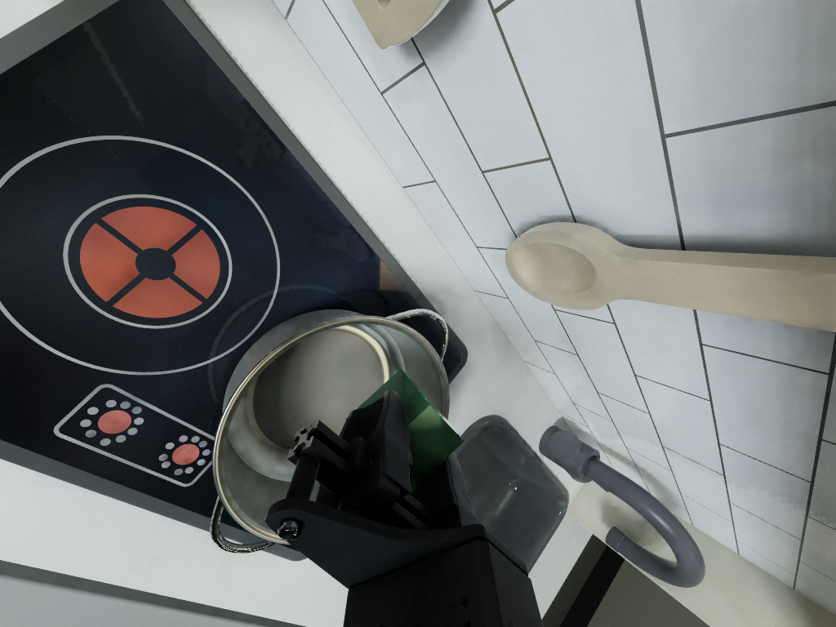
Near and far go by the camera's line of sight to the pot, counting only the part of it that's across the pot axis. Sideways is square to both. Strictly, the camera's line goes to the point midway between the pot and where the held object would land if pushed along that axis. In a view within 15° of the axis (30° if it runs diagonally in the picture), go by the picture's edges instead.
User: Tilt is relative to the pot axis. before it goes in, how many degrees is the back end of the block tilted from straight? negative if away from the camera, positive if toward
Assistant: +6°
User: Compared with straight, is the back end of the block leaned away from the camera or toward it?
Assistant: Toward the camera
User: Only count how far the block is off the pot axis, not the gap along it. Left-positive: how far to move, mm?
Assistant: 21 mm
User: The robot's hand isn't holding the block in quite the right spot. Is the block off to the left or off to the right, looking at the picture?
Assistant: It's off to the right.
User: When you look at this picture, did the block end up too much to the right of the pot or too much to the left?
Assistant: right
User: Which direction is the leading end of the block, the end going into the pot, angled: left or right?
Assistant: right
